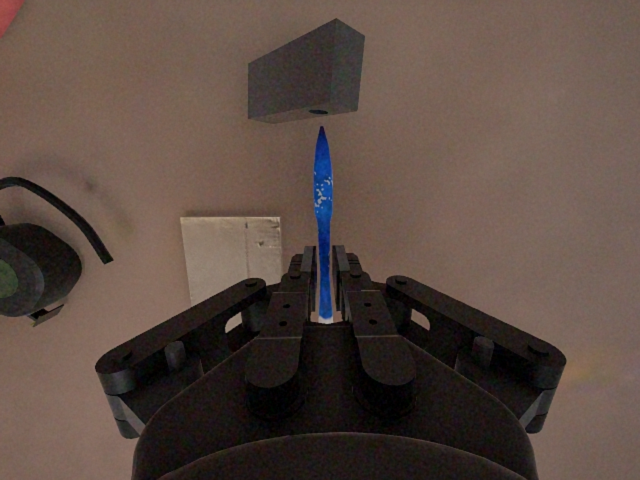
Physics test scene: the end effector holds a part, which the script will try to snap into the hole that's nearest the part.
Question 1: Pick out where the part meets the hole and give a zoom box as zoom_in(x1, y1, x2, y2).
zoom_in(260, 80, 360, 180)
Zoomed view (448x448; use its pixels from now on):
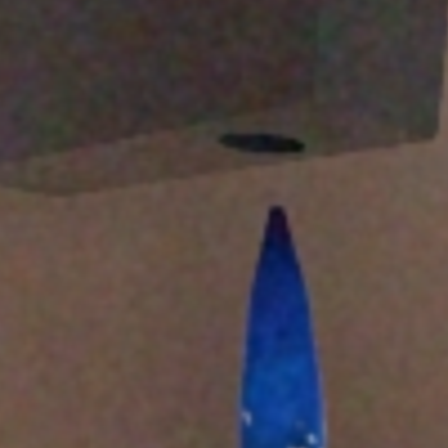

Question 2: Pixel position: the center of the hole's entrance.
x=261, y=143

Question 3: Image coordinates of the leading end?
x=276, y=206

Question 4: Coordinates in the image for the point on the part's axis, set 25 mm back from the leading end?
x=280, y=423

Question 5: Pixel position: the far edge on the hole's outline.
x=260, y=153

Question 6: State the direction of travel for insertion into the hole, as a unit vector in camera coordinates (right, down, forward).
[0.07, -0.97, -0.24]

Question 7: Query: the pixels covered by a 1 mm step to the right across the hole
8.8

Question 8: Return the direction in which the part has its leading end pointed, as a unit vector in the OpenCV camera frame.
[-0.02, -0.97, -0.25]

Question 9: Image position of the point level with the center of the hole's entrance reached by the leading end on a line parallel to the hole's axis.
x=280, y=152

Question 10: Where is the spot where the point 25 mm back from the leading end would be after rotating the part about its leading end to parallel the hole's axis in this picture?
x=261, y=423

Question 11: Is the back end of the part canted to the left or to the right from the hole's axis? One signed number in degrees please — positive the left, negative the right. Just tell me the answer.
-5

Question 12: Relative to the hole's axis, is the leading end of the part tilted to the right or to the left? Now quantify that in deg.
Left, 5 deg

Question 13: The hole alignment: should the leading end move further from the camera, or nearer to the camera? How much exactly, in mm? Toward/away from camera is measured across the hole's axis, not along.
Can't tell exactly from this view: somewhere between 10 mm nearer and 0 mm. A closer look or another angle would help.

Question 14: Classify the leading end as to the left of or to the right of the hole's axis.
Right

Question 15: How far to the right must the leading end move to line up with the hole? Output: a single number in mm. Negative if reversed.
-2

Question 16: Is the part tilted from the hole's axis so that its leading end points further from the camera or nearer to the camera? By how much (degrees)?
Nearer, 1 deg
